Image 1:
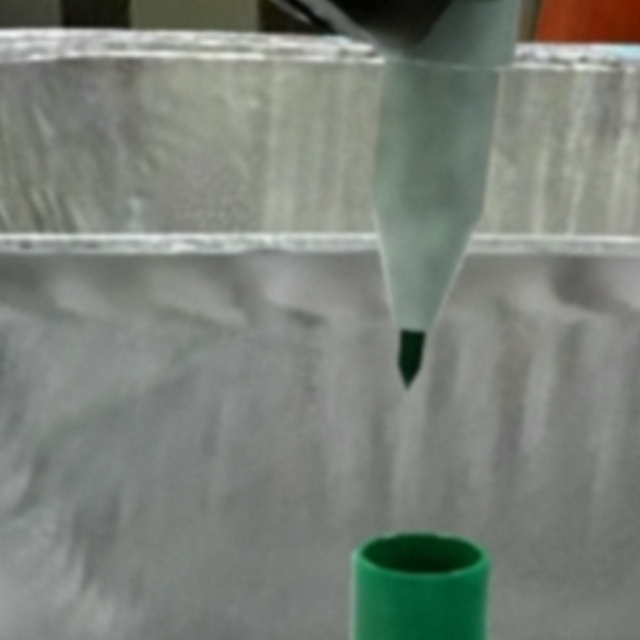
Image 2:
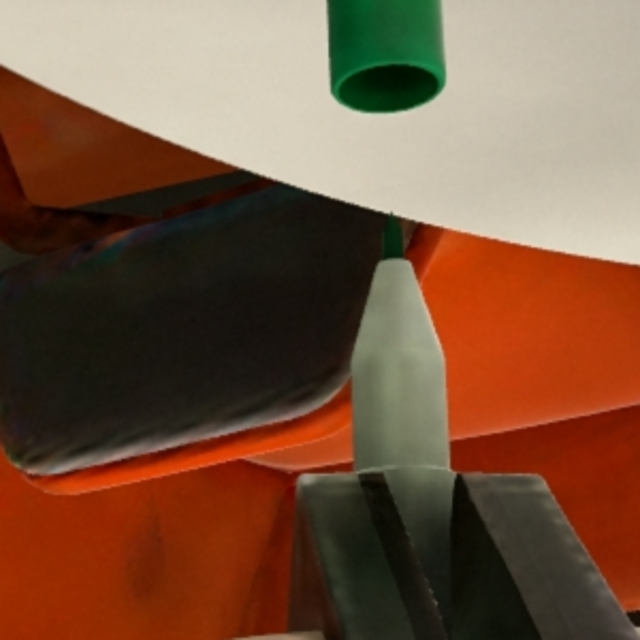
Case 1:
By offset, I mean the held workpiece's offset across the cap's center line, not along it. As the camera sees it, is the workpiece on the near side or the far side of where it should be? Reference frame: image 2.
the near side

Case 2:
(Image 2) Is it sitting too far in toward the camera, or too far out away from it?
Too far in toward the camera

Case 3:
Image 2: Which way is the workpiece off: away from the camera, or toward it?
toward

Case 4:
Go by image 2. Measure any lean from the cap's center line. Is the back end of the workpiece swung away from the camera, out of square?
Yes

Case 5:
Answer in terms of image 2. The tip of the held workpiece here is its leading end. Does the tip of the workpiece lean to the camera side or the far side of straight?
It leans to the camera side, by 5°.

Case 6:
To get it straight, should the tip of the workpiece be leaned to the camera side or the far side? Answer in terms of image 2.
Lean it 5° to the far side.
